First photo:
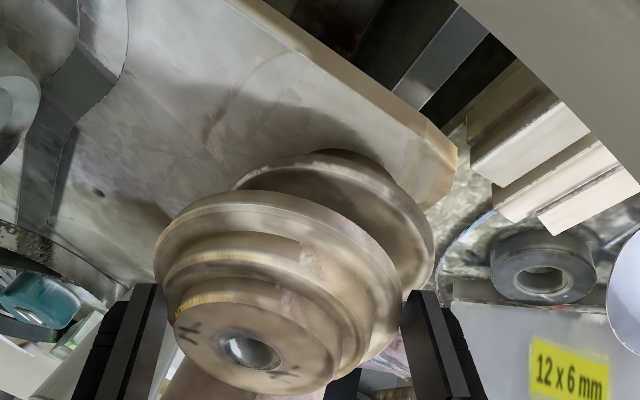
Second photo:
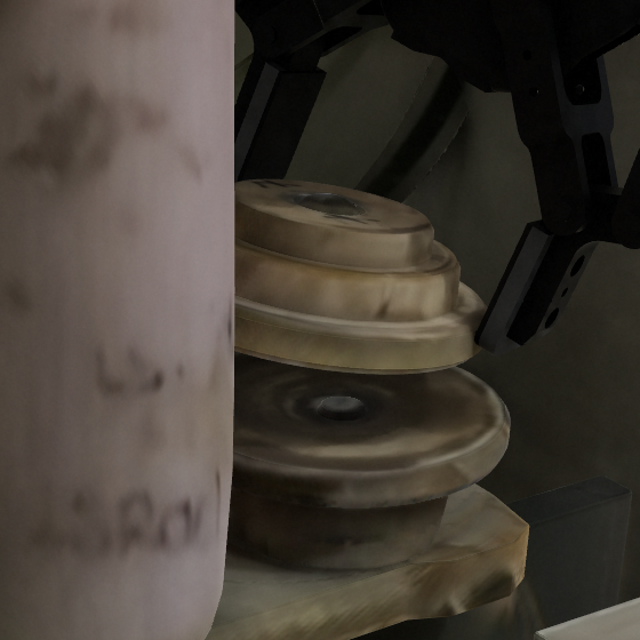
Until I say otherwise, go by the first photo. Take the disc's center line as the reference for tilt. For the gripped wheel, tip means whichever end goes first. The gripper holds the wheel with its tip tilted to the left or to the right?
The tip is tilted to the left.
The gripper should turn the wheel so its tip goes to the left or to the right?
So the tip goes to the right.
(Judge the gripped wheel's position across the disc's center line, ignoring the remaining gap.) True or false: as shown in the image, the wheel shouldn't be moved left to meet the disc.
True
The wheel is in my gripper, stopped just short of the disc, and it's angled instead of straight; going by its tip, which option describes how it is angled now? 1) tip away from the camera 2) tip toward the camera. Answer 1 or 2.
1
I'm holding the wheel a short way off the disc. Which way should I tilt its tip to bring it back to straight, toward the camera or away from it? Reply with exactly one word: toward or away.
toward
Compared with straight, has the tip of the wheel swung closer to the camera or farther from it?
farther
